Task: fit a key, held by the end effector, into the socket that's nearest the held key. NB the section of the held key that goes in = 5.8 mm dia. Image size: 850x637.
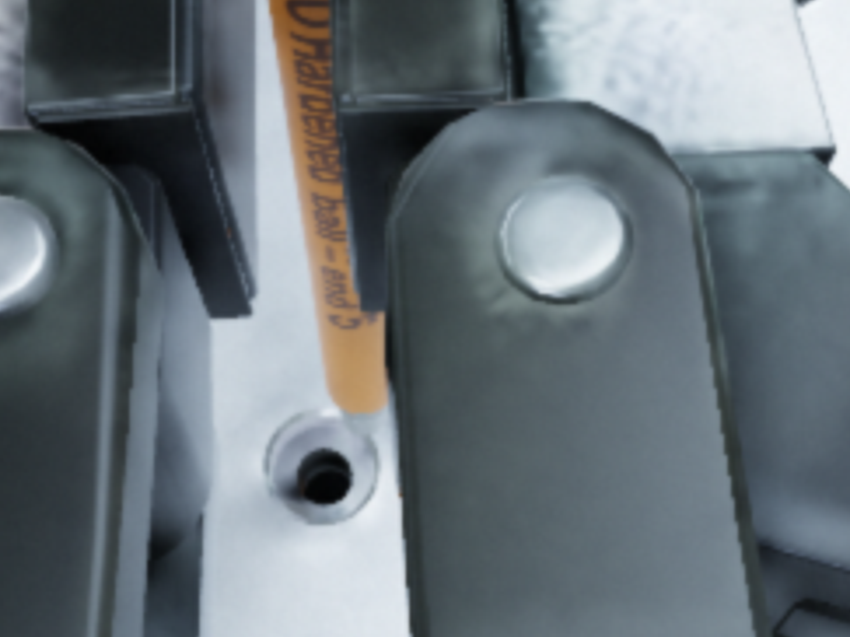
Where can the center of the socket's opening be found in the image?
(321, 466)
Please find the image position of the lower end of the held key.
(365, 418)
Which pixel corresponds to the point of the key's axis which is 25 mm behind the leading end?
(356, 330)
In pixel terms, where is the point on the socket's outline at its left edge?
(267, 466)
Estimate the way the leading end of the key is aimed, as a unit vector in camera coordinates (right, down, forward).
[0.04, 0.47, 0.88]
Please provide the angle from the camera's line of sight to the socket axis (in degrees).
11
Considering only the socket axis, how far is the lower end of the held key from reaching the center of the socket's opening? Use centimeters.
Hard to tell when looking along the axis: probably 0.00 to 0.60 cm. A side view would help.
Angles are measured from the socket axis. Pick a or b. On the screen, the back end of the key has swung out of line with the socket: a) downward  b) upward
b
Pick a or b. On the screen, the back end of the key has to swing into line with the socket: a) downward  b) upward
a
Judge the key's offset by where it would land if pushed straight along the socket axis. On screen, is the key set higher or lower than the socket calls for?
higher
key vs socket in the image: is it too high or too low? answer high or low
high
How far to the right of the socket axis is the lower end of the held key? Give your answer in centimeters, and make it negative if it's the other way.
0.50
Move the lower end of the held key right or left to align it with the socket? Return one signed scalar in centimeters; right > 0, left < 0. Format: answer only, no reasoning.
-0.50
